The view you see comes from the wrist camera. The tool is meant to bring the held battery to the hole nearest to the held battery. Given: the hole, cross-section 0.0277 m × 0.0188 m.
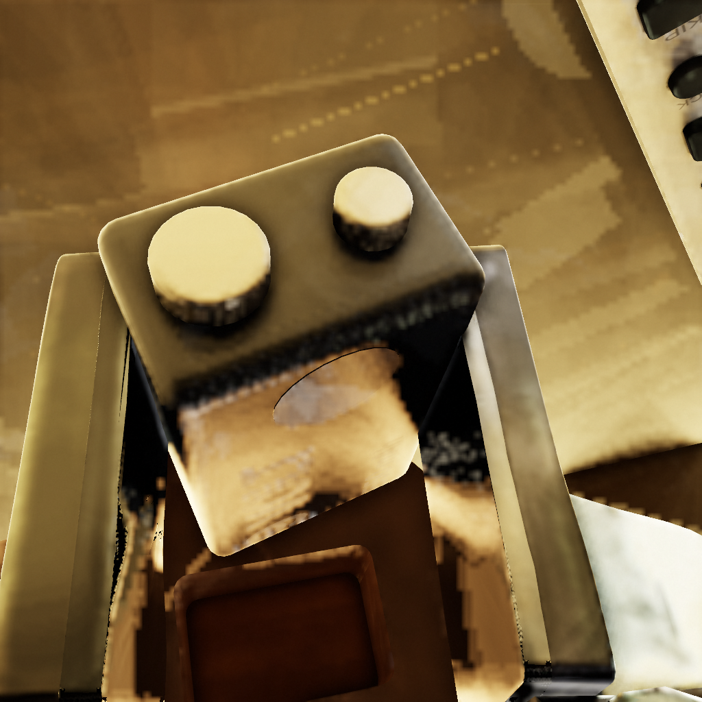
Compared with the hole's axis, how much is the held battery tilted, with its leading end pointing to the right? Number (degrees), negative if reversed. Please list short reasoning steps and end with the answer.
Leading end at (288, 457)
30 mm back along its center line: (291, 343)
If it were straight, that would be at (295, 343)
The difference has a component of 3.9 px to the left
At about 11.07 px/mm, that's 3.9 / 11.07 = 0.4 mm
Its rear end leans asin(0.4 / 30) = 1° that way, so its leading end points to the right
Final answer: +1
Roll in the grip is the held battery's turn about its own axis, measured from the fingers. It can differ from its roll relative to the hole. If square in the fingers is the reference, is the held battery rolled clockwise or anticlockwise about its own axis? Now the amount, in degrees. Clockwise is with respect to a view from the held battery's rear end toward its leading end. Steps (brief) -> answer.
Across its leading end, its midline runs from (189, 500) to (380, 418)
Square in the fingers, that would run from (182, 462) to (391, 453)
So it's rolled about 22° anticlockwise
Final answer: Anticlockwise, 22 degrees
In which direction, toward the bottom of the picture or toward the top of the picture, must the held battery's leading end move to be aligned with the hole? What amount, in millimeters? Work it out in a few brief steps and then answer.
Leading end at (288, 457), hole at (283, 628)
Gap along the axis ≈ 18.9 mm
Pushed straight in, it lands at (285, 503)
Its miss has a component of 125.6 px toward the top of the picture
Scale that way ≈ 7.24 px/mm
Offset = 125.6 / 7.24 = 17.3 mm
Final answer: Down, 17.3 mm
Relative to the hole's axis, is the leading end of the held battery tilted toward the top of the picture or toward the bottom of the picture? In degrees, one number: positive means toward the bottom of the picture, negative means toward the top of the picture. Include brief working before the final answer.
Leading end at (288, 457)
30 mm back along its center line: (291, 343)
If it were straight, that would be at (295, 343)
The difference has a component of 0.4 px toward the top of the picture
At about 9.73 px/mm, that's 0.4 / 9.73 = 0.0 mm
Its rear end leans asin(0.0 / 30) = 0° that way
Final answer: 0
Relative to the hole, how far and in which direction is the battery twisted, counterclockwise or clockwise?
It's twisted 15° counterclockwise.
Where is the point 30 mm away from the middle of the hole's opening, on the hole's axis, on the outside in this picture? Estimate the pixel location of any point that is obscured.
(287, 582)
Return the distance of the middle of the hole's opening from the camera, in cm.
11.4 cm
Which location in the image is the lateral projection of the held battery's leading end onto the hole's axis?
(285, 602)
